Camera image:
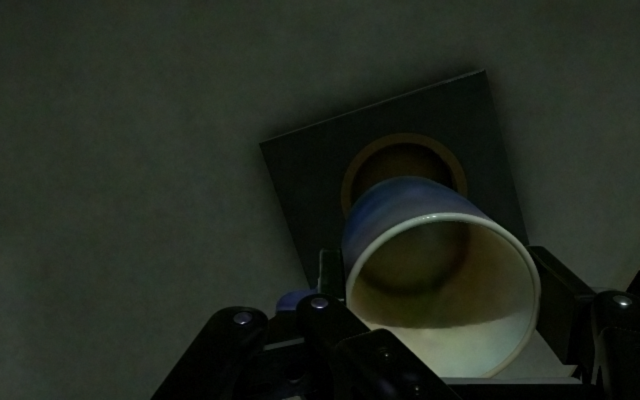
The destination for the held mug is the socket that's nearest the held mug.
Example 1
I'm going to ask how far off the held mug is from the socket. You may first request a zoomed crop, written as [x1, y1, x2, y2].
[270, 90, 520, 340]
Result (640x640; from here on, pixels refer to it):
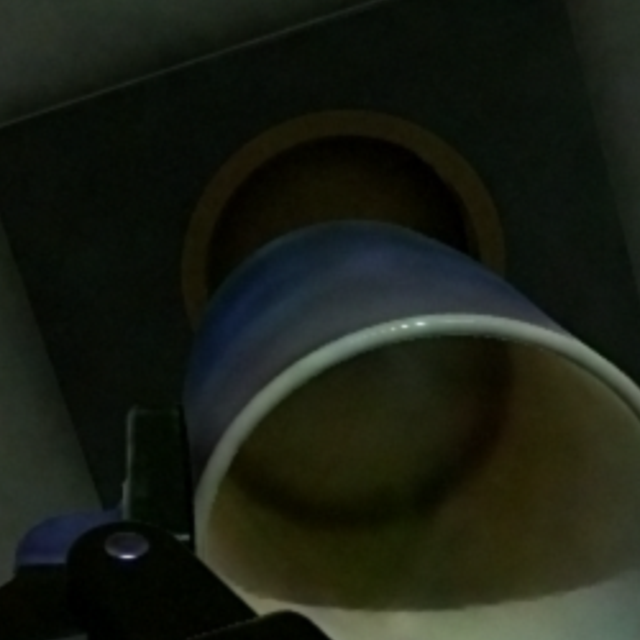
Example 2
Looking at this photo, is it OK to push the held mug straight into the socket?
No. Swing the held mug's back end 2.2° left and 4.2° up in the image, pivoting on its leading end. Shift the held mug 8.4 mm right and 4.1 mm up in the image. Then guide it straight in.
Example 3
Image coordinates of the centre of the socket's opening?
(342, 271)
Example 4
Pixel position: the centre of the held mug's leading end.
(344, 369)
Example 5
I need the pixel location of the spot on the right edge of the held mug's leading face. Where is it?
(500, 369)
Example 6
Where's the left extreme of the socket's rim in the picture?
(205, 270)
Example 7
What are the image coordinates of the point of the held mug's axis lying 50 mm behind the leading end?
(409, 499)
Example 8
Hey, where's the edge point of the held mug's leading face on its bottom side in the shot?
(337, 511)
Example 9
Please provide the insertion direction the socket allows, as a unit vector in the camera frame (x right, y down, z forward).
[0.04, -0.20, 0.98]
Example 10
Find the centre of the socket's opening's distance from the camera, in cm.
27.7 cm
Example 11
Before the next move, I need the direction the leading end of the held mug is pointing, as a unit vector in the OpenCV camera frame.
[0.00, -0.28, 0.96]
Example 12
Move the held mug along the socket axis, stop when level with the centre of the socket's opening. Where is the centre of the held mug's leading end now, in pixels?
(304, 289)
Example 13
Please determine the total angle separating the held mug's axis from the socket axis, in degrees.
4.7°
